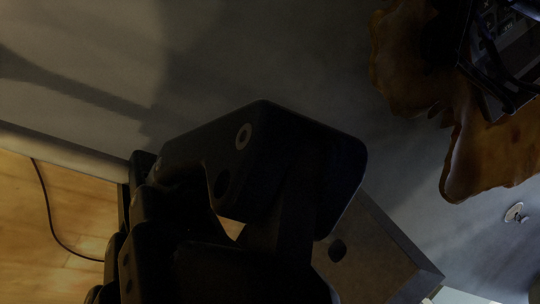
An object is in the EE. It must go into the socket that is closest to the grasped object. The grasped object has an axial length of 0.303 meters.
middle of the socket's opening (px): [336, 250]
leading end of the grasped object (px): [331, 234]
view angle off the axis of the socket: 39°
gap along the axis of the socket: 6.0 mm
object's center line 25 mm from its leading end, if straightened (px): [303, 225]

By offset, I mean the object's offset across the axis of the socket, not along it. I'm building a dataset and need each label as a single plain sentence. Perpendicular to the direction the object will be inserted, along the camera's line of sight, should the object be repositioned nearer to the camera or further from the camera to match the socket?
It should be repositioned nearer to the camera.

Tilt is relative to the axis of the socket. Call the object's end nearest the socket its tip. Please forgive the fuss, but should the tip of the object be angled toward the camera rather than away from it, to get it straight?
No

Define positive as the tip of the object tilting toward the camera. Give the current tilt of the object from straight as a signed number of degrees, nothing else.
5

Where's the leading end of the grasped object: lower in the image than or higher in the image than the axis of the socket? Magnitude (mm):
higher, 8.1 mm

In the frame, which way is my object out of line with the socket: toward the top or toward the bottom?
top
